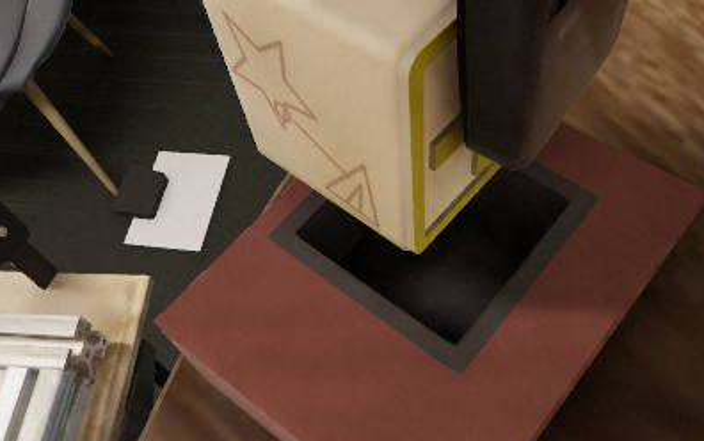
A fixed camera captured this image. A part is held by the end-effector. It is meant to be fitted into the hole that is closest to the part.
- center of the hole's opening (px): (431, 217)
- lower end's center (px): (396, 138)
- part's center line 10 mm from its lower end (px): (394, 80)
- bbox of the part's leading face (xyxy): [251, 40, 544, 260]
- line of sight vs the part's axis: 45°
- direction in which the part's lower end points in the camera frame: [0.08, 0.42, 0.91]
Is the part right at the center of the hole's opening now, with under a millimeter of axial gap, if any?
no
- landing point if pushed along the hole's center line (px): (398, 184)
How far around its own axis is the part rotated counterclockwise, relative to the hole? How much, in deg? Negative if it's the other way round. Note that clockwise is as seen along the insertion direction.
-1
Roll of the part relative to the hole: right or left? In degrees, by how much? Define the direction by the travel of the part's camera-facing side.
1° left
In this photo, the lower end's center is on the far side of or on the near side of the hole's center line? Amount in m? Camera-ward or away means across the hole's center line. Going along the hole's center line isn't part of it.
0.007 m to the far side
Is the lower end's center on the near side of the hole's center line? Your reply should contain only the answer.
no
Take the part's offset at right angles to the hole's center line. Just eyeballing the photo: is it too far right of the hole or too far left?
It's too far left.
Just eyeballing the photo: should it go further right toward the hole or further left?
It should go further right.
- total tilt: 1°
